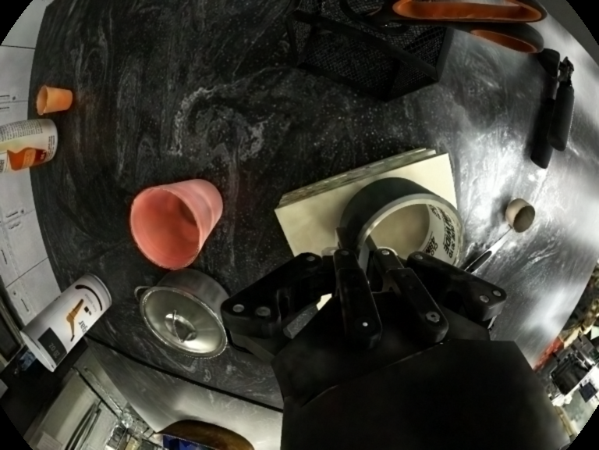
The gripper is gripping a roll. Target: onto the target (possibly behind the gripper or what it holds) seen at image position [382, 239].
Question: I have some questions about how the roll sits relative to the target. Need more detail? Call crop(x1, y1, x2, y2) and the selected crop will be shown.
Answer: crop(259, 60, 599, 400)
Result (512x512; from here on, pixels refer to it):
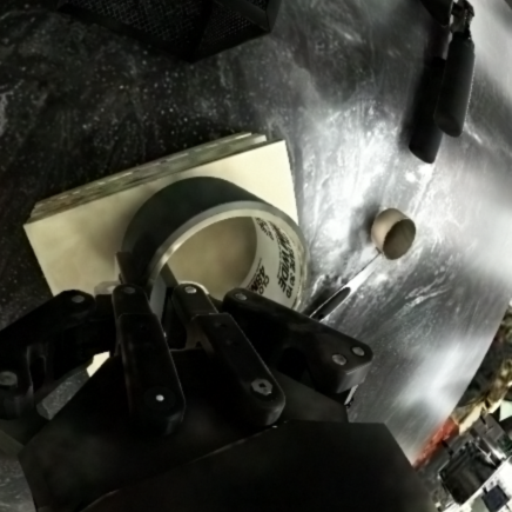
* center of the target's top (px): (186, 270)
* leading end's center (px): (197, 253)
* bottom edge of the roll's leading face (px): (185, 319)
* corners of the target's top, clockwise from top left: (22, 225), (286, 138), (305, 303), (88, 378)
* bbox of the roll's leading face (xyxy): [120, 176, 265, 318]
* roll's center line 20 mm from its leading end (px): (209, 268)
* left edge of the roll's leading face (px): (120, 252)
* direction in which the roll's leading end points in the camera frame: [0.03, -0.38, 0.93]
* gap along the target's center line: 3 mm
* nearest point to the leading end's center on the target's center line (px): (187, 272)
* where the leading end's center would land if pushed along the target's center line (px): (195, 250)
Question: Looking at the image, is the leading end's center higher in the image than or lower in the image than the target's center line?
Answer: higher
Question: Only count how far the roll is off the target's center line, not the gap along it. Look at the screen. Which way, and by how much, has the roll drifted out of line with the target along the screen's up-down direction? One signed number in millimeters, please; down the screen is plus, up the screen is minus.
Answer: -12 mm
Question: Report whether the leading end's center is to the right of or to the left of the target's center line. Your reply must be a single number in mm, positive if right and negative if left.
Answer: 4
